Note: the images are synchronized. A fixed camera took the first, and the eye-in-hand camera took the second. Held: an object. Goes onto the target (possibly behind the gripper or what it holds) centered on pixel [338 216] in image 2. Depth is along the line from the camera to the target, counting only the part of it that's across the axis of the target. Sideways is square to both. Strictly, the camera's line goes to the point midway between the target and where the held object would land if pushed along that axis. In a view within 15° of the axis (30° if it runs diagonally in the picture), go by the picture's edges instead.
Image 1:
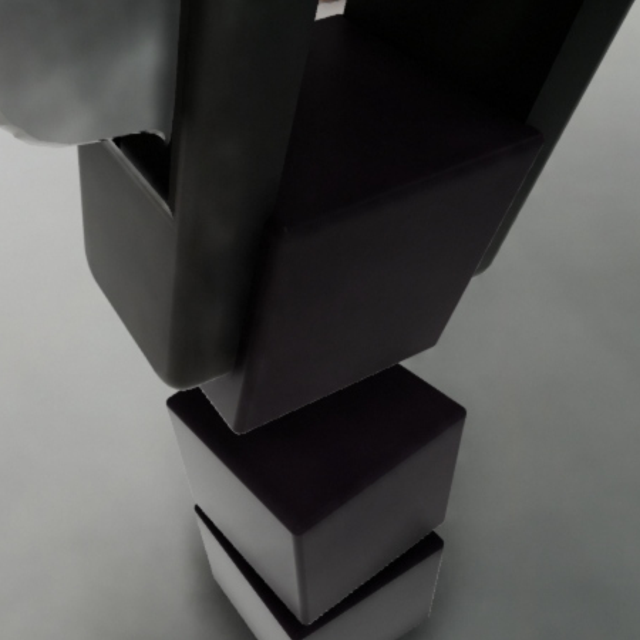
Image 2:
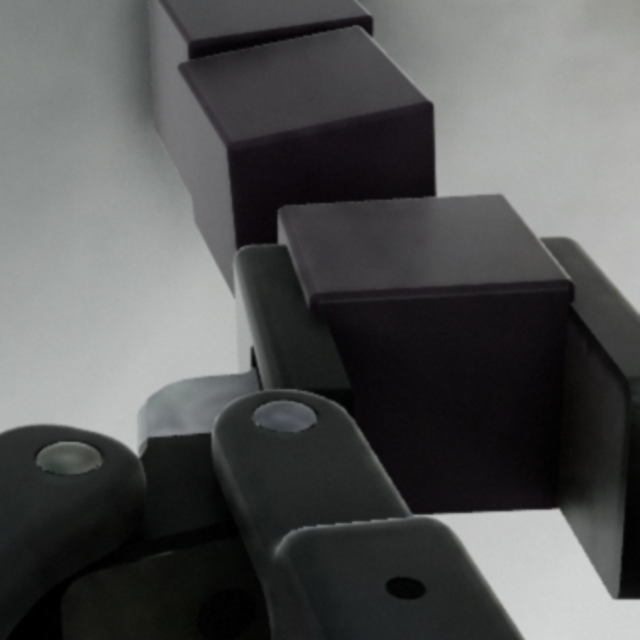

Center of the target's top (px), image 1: (304, 402)
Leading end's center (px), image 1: (267, 312)
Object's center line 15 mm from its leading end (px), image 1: (293, 203)
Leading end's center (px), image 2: (389, 300)
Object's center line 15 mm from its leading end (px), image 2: (418, 359)
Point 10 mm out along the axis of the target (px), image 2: (367, 257)
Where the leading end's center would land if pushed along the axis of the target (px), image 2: (348, 241)
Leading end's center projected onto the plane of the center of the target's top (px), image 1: (276, 389)
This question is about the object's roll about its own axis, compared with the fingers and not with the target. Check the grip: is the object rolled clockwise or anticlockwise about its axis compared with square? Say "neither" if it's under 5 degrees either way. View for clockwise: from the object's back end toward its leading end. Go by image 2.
neither
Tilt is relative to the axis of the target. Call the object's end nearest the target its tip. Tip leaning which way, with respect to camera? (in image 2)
Away from the camera.
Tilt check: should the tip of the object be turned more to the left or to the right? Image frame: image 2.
left
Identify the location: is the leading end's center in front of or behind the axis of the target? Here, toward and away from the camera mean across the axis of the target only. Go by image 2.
Behind
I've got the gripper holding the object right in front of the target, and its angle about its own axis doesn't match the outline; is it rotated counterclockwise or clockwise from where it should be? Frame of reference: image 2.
It's rotated 5° clockwise from where it should be.
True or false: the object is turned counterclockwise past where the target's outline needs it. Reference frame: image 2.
False
